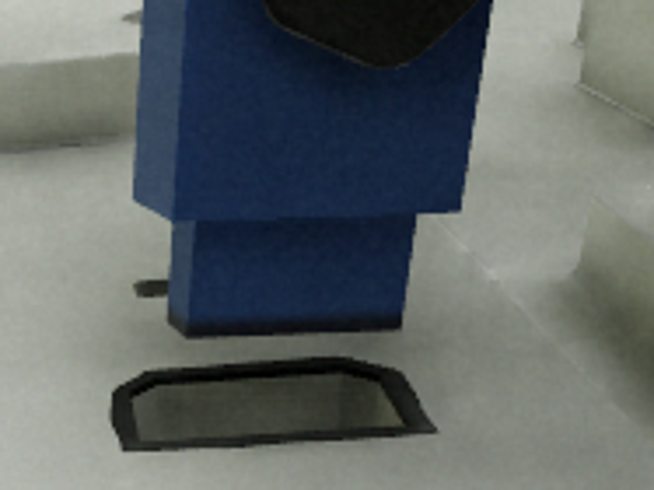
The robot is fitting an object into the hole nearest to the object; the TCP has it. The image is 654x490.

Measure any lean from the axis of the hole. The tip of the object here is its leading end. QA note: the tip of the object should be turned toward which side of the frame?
Right

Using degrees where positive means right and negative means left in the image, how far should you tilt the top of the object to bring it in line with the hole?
-3°

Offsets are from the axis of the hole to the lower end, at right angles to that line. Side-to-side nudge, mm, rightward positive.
-0.9 mm

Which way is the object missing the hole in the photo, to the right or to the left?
It's missing it to the right.

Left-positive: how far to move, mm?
0.9 mm

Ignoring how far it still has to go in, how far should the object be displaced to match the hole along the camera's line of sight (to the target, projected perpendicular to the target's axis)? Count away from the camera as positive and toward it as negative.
-3.5 mm

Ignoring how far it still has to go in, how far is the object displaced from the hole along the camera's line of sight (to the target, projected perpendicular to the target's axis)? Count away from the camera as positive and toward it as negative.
+3.5 mm

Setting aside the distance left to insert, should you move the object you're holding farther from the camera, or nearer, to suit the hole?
Nearer

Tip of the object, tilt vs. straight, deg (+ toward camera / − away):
9°
